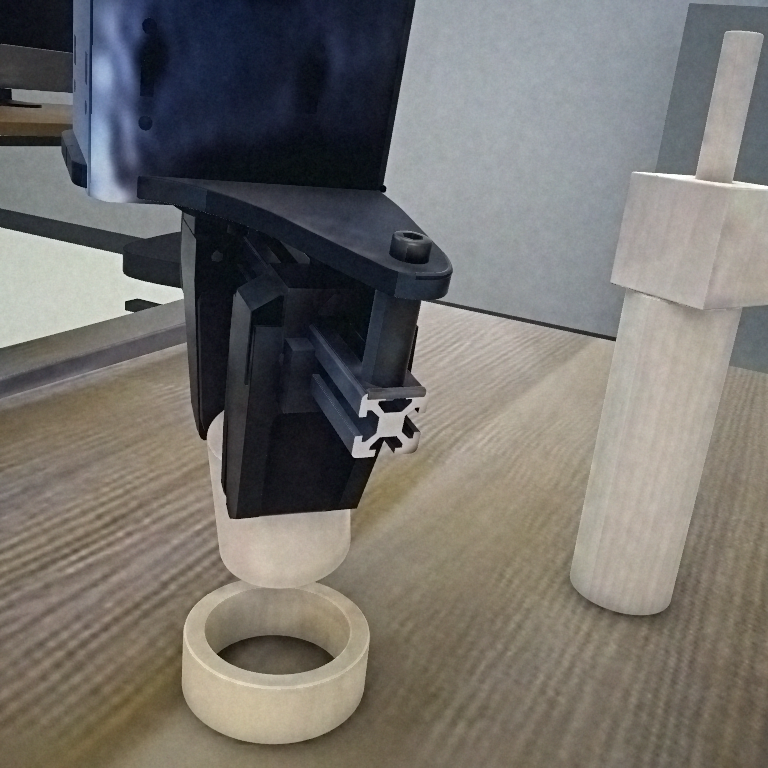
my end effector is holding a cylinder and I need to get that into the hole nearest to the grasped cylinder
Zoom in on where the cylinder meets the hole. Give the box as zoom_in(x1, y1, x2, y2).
zoom_in(130, 440, 390, 700)
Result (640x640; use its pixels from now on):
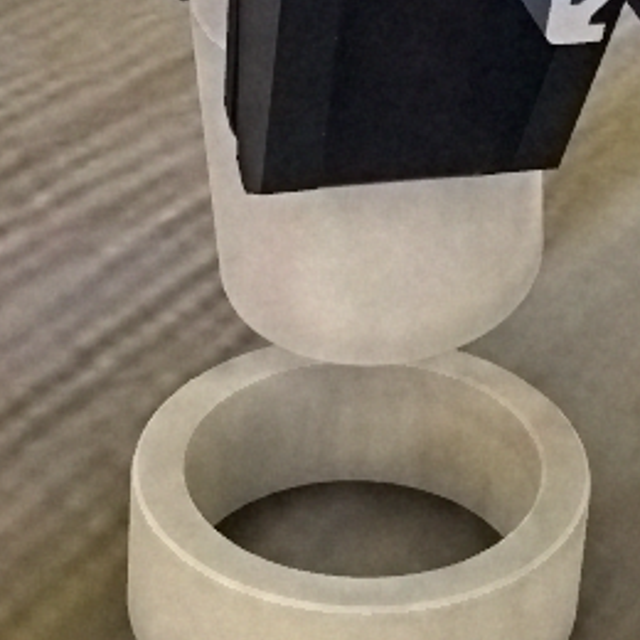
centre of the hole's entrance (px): [365, 456]
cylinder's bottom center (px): [382, 250]
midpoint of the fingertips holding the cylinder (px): [327, 80]
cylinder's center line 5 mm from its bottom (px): [380, 208]
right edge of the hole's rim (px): [543, 463]
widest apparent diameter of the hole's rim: 358 px
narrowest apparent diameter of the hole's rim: 216 px
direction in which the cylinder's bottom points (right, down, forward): [-0.01, 0.85, 0.52]
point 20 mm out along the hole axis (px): [379, 265]
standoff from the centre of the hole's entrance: 18.6 mm
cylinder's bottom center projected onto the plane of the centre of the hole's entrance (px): [369, 424]
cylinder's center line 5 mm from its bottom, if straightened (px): [386, 202]
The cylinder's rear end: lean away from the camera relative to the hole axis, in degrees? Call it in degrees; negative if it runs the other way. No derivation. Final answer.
-12
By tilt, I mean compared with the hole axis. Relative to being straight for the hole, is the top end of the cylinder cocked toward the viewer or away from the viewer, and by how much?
Toward the viewer, 12°
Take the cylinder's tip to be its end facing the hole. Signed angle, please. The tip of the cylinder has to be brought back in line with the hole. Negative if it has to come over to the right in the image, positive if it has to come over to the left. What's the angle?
6°
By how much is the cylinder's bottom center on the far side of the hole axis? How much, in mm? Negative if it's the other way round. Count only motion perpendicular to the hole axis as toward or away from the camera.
5.0
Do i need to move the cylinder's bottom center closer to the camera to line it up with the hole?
yes
